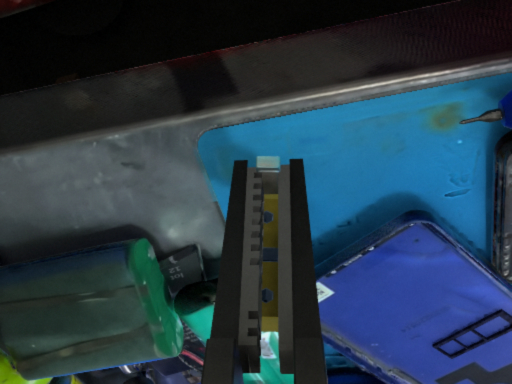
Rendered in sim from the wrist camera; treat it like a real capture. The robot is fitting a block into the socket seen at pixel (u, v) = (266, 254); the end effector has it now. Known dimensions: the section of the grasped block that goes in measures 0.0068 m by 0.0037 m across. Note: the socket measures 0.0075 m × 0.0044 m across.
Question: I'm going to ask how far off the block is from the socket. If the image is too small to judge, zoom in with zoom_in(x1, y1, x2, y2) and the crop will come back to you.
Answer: zoom_in(160, 130, 310, 280)
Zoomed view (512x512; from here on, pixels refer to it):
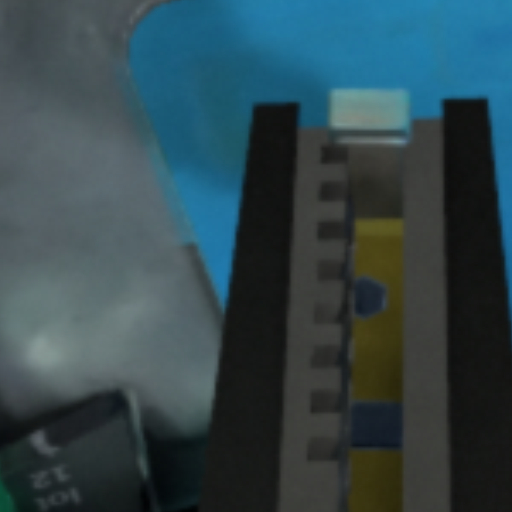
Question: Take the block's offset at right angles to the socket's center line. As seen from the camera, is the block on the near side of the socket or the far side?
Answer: far
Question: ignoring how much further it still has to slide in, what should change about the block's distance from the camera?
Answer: make it closer
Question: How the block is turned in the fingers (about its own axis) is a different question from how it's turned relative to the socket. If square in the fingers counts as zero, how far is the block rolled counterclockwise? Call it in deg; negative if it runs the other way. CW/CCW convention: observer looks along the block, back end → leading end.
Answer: 0
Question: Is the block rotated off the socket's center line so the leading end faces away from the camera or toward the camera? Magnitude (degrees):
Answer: 0°
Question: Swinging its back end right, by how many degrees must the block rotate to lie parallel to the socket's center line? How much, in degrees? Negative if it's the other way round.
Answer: 1
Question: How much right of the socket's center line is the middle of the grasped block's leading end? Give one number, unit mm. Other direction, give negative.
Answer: 0.0
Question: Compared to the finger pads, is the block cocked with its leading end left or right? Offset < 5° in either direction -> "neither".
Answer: neither
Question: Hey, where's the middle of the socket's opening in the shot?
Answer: [362, 425]
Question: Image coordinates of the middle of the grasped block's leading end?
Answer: [375, 204]
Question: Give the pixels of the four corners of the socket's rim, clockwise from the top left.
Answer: [320, 402], [405, 404], [405, 448], [320, 446]
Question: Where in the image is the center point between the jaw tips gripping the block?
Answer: [373, 167]
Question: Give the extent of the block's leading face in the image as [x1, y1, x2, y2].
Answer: [335, 184, 415, 223]
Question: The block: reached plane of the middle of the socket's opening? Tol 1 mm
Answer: no
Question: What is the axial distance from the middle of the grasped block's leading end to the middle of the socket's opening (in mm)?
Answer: 21.9 mm
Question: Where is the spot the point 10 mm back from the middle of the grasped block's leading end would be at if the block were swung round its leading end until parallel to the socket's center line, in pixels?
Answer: [379, 129]
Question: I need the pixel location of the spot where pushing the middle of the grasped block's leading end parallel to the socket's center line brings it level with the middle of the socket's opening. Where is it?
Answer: [367, 343]
